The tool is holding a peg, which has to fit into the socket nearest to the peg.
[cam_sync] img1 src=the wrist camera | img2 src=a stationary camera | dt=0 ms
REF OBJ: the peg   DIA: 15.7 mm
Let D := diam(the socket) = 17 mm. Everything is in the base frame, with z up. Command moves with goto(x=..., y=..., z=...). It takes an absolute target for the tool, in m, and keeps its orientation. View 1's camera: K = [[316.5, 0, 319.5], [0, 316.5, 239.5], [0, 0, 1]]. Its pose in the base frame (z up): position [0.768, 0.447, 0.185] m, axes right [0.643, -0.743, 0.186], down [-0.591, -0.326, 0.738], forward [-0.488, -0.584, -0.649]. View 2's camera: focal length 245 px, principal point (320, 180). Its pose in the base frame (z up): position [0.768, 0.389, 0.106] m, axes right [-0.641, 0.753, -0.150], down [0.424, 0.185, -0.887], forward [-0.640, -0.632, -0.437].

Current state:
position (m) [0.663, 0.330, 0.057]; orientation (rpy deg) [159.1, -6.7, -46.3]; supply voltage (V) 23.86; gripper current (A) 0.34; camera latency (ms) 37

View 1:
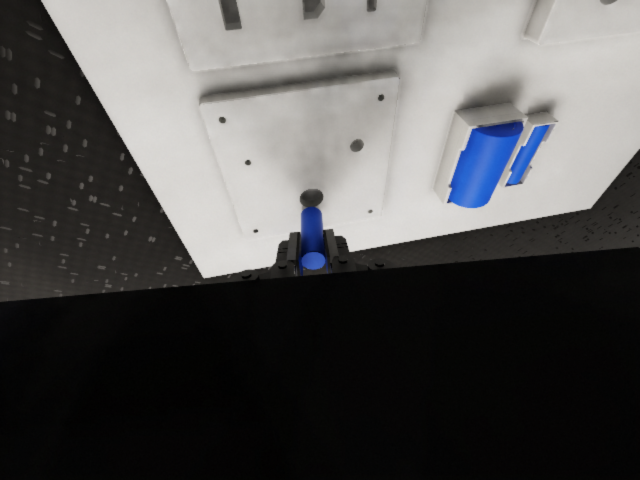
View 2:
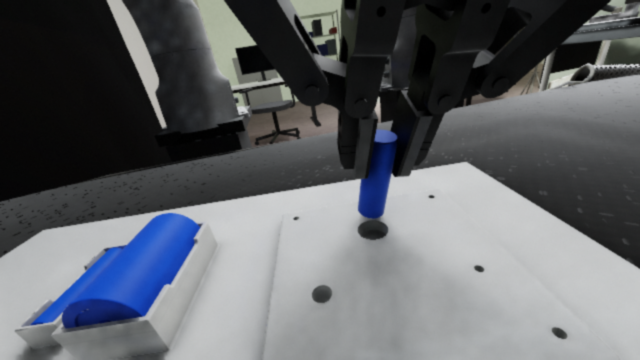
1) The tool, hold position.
goto(x=0.663, y=0.330, z=0.057)
